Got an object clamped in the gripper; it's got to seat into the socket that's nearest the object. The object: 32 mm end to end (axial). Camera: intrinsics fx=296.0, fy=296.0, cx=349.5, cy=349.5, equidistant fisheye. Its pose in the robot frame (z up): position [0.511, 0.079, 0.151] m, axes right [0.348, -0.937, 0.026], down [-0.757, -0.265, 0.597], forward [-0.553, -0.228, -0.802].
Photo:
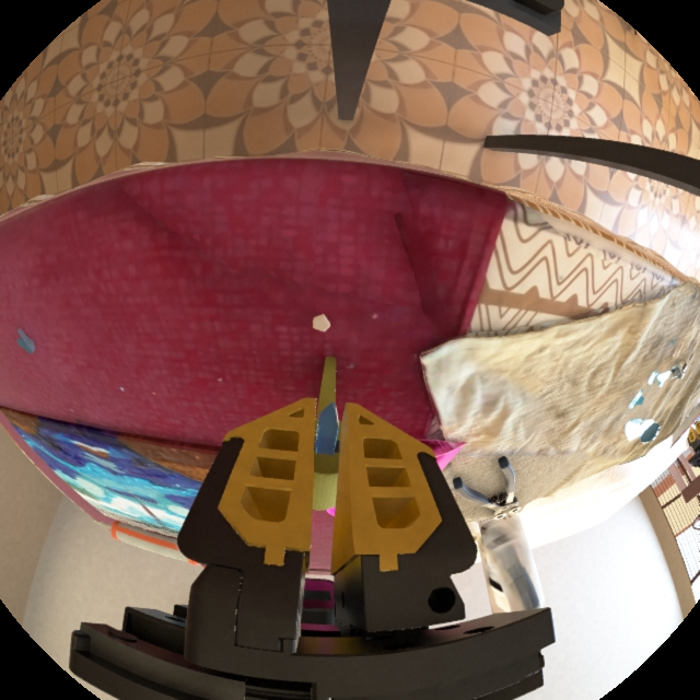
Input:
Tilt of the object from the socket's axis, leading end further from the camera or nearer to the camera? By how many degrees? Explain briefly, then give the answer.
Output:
If it were straight, the object would be seen about 34° from end-on
It's seen about 32° from end-on
Its tail end leans 34 - 32 = 2° nearer to the camera, so its leading end points further from the camera
So: Further, 2 degrees
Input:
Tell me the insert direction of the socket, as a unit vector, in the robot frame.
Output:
[-0.98, -0.20, 0.00]
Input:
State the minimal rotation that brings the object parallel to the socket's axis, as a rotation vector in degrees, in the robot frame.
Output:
[0, 1, -1]
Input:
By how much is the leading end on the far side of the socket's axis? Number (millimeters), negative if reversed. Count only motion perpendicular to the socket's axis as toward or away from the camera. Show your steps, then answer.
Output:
Leading end at (324,452), socket at (325,443)
Gap along the axis ≈ 6.7 mm
Pushed straight in, it lands at (323,459)
Its miss has a component of 16.3 px nearer to the camera
Scale that way ≈ 1.76 px/mm
Offset = 16.3 / 1.76 = 9.3 mm
So: -9.3
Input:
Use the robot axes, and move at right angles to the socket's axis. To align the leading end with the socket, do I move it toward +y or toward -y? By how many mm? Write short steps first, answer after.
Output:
Move to the right ≈ -0.3 mm, along [0.20, -0.97, 0.10]
Move further from the camera ≈ 9.3 mm, along [0.02, -0.10, -1.00]
y: -0.3 × -0.97 + 9.3 × -0.1 = -0.6 mm
So: -y, 0.6 mm
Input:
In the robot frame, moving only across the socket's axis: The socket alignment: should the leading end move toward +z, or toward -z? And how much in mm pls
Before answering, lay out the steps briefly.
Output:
Move to the right ≈ -0.3 mm, along [0.20, -0.97, 0.10]
Move further from the camera ≈ 9.3 mm, along [0.02, -0.10, -1.00]
z: -0.3 × 0.1 + 9.3 × -1.0 = -9.3 mm
So: -z, 9.3 mm
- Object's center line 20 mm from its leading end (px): (328,425)
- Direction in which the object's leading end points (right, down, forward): [-0.13, 0.78, 0.61]
